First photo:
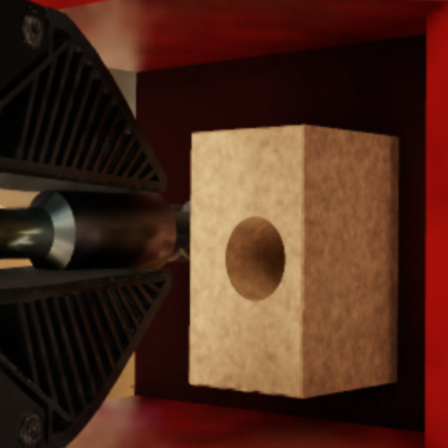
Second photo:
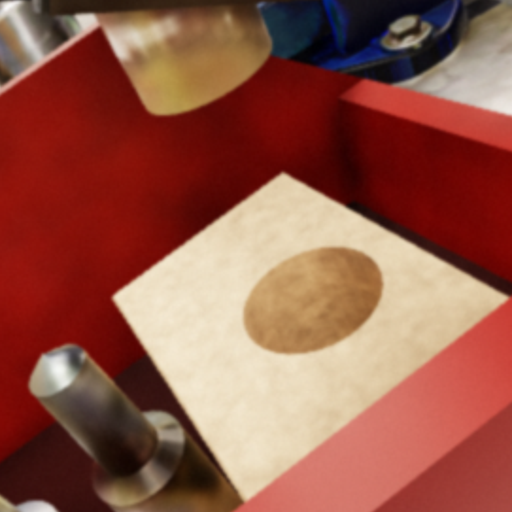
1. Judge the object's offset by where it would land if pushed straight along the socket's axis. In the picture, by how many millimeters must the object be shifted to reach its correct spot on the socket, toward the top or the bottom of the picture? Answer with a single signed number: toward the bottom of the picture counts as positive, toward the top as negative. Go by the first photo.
+5.7 mm

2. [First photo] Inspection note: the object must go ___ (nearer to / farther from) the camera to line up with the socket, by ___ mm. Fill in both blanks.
Farther from, 2.7 mm

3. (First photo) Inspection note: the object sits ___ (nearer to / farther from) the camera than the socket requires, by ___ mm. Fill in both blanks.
Nearer to, 2.7 mm

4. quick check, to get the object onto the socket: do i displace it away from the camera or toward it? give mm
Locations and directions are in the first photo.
away from the camera, 2.7 mm
